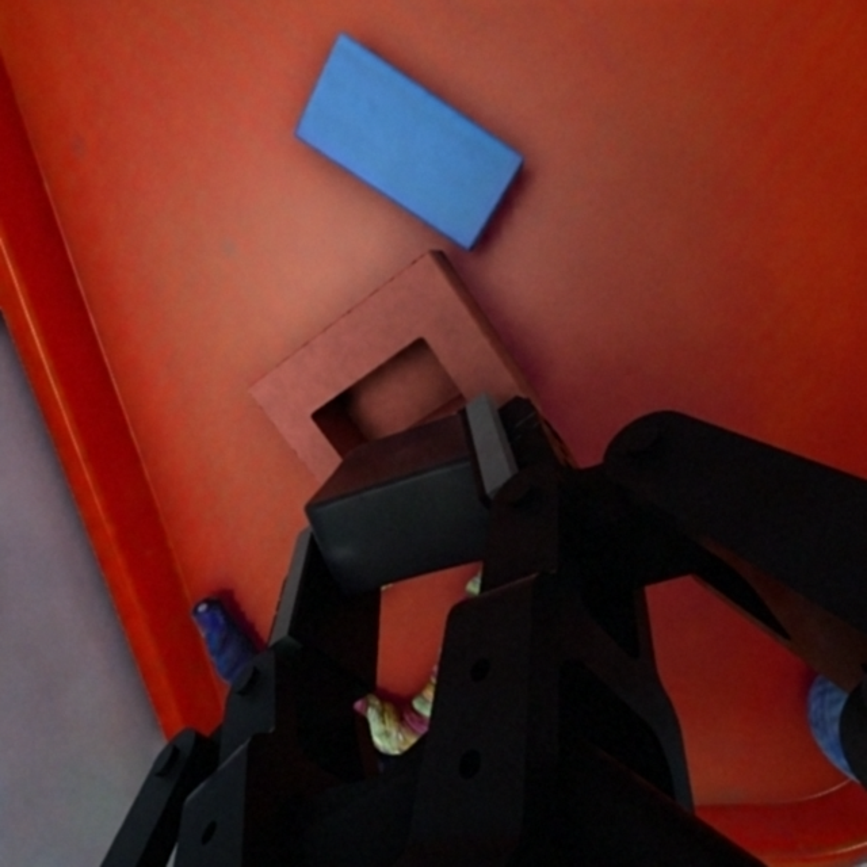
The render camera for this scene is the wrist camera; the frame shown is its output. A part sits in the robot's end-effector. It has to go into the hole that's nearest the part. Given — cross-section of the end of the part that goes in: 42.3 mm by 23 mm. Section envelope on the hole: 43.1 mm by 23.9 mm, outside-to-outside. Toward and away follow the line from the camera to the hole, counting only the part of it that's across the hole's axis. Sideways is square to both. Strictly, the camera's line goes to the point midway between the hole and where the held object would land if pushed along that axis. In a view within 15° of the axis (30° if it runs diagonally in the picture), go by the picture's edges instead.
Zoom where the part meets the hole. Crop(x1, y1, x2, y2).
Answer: crop(210, 150, 710, 650)
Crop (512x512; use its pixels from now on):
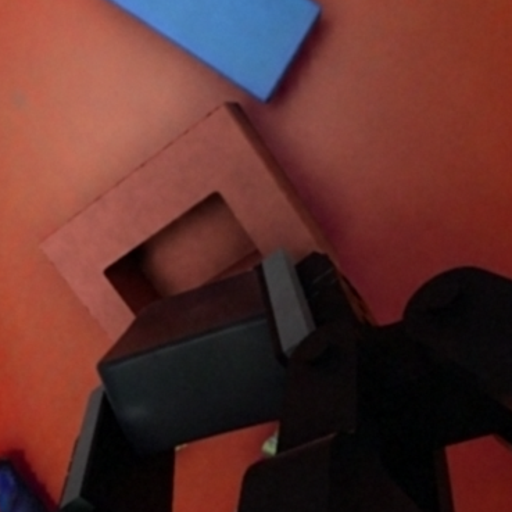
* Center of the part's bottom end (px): [230, 319]
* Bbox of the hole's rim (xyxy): [101, 189, 265, 334]
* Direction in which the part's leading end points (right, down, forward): [0.13, -0.27, 0.95]
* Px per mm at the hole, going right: 3.4
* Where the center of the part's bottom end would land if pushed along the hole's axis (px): [237, 301]
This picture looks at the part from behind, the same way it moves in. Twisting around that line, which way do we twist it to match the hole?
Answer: Counterclockwise.
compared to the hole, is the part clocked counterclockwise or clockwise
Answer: clockwise
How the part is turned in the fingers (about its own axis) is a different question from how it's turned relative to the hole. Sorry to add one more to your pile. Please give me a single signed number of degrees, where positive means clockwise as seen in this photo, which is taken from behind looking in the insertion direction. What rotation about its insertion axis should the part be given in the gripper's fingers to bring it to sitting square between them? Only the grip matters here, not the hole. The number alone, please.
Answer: -19
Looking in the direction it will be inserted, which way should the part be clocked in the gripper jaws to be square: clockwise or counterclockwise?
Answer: Counterclockwise
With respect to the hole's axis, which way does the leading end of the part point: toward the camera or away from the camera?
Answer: Away
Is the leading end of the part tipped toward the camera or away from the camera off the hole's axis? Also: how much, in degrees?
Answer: 2 degrees away
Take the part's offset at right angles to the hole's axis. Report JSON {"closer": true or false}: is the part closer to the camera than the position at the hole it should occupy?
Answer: {"closer": false}
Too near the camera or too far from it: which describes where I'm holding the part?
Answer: Too far from it.
